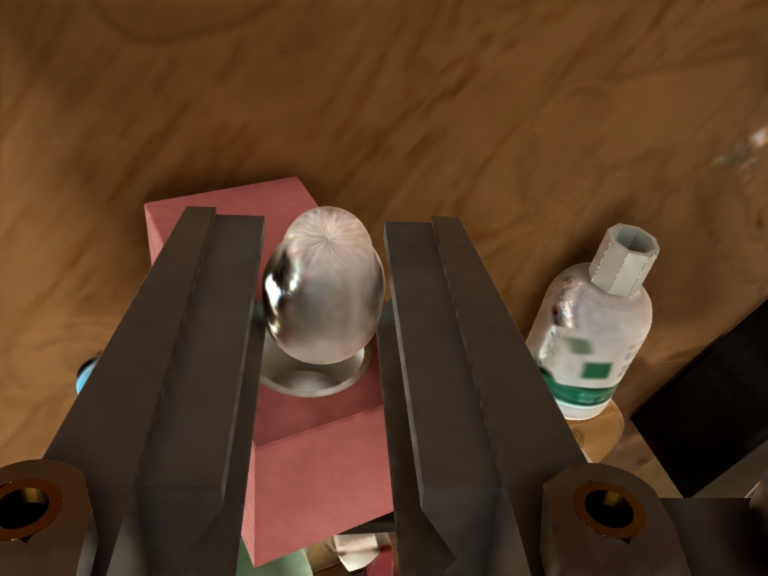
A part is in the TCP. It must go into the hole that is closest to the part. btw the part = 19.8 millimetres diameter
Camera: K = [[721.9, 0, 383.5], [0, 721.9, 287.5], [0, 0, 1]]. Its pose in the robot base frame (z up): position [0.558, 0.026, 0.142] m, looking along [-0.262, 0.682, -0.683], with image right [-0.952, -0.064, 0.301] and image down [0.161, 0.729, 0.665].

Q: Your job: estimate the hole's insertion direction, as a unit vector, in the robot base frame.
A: [0.06, 1.00, 0.00]
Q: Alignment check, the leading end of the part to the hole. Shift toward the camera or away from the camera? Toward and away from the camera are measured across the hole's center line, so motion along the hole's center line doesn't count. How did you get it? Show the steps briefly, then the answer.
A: Leading end at (321, 312), hole at (307, 347)
Gap along the axis ≈ 10.5 mm
Pushed straight in, it lands at (318, 354)
Its miss has a component of 5.6 px toward the camera
Scale that way ≈ 4.05 px/mm
Offset = 5.6 / 4.05 = 1.4 mm
Answer: away
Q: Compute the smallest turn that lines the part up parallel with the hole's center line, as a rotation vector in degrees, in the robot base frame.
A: [26, -2, -7]
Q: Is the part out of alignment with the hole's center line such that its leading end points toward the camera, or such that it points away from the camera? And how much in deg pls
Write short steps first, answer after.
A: If it were straight, the part would be seen about 46° from end-on
It's seen about 19° from end-on
Its back end leans 46 - 19 = 27° toward the camera, so its leading end points away from the camera
Answer: away, 27°
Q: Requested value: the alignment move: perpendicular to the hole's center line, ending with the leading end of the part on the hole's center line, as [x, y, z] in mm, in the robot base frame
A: [1.5, -0.1, -1.9]
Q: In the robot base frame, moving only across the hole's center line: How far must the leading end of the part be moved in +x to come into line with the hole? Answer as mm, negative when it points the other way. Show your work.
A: Move right ≈ -2.0 mm, along [-0.96, 0.06, 0.29]
Move away from the camera ≈ 1.4 mm, along [-0.29, 0.02, -0.96]
x: -2.0 × -0.96 + 1.4 × -0.29 = 1.5 mm
Answer: +1.5
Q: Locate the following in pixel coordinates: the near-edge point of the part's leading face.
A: (317, 367)
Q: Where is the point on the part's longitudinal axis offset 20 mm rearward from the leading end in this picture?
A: (328, 268)
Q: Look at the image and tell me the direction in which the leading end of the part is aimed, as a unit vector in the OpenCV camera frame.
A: [-0.13, 0.36, 0.93]
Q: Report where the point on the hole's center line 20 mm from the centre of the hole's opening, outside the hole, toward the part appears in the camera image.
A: (314, 264)
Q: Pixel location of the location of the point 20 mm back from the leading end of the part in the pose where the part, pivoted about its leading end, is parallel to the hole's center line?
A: (330, 219)
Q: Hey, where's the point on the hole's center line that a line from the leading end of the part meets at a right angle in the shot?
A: (310, 306)
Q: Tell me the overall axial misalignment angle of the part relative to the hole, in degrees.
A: 27°
